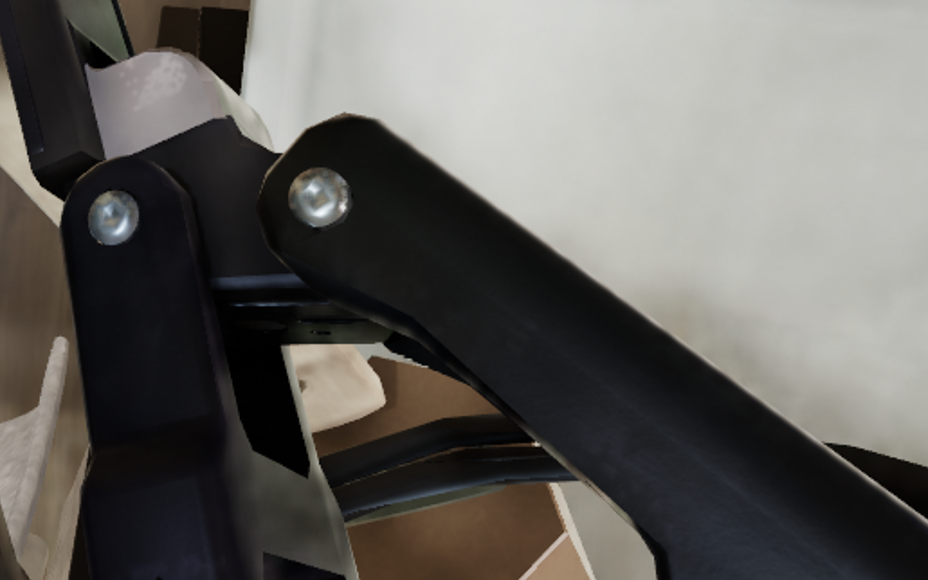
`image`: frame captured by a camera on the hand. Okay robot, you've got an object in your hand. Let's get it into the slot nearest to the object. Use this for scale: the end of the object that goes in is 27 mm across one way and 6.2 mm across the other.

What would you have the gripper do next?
Swing the object's rear end 2.7° right and 2.1° up in the image, pivoting on its leading end. Move the object 13 mm right and 15 mm down in the image. Then slide it straight in.
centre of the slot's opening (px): (412, 487)
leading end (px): (319, 417)
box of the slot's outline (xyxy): [331, 450, 495, 522]
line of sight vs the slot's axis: 23.5°
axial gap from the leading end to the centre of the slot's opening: 2 mm
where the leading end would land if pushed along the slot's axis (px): (322, 421)
